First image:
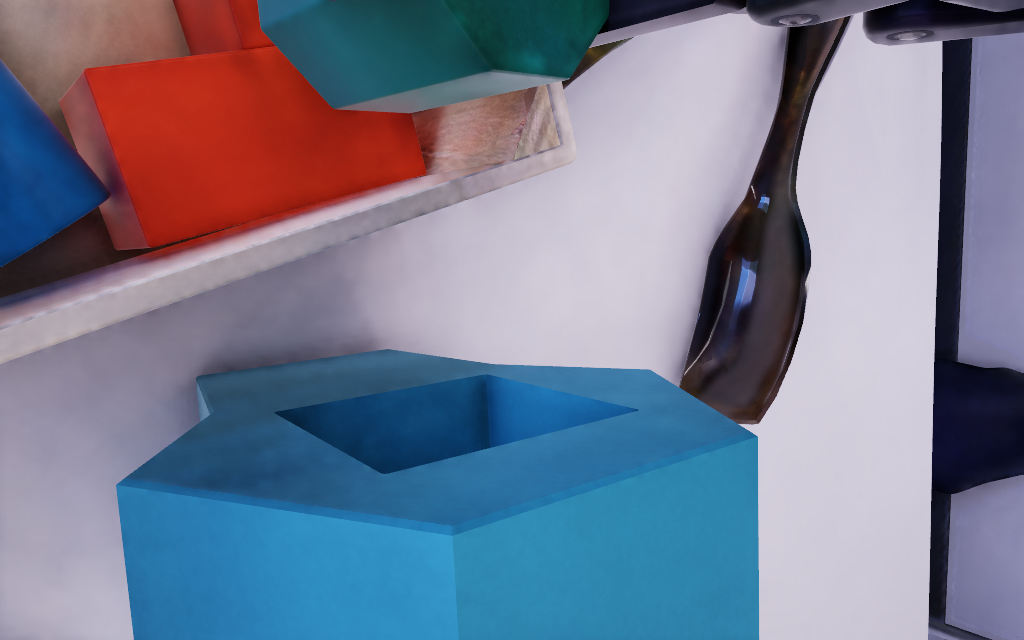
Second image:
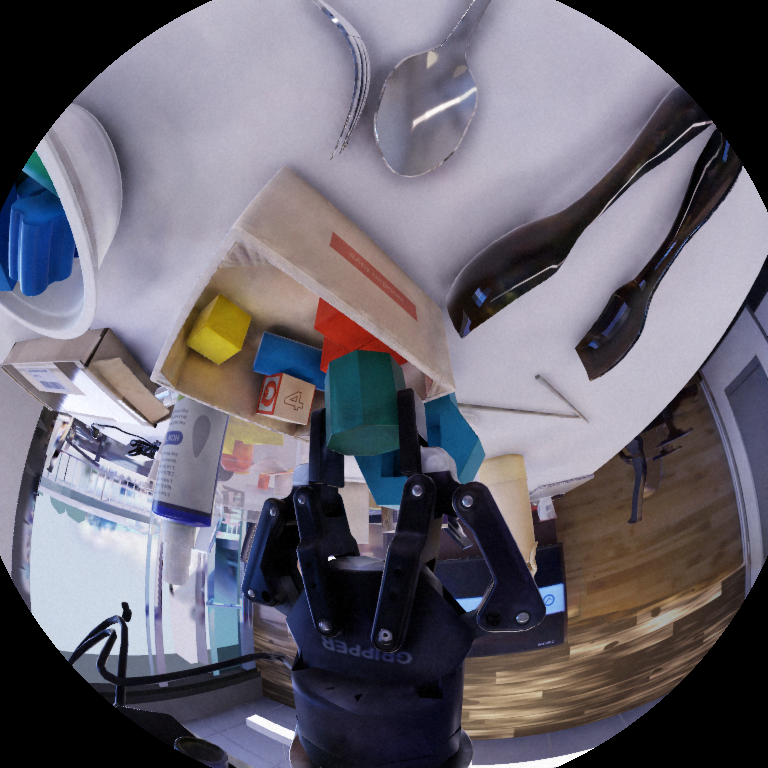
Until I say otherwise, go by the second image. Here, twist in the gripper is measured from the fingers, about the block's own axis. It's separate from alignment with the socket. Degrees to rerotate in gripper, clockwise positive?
+6°

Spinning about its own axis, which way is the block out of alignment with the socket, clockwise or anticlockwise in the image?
It's out anticlockwise.

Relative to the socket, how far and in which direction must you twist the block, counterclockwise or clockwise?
Twist it 10° clockwise.

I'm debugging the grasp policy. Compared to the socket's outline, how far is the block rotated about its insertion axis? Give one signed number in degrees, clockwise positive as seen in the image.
-10°

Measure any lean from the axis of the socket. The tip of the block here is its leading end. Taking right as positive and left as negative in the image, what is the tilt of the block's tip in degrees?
2°

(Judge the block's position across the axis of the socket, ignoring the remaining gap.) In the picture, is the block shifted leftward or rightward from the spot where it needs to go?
It's shifted rightward.

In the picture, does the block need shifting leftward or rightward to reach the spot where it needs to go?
It needs shifting leftward.

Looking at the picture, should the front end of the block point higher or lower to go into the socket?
lower

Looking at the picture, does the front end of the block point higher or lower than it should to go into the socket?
higher
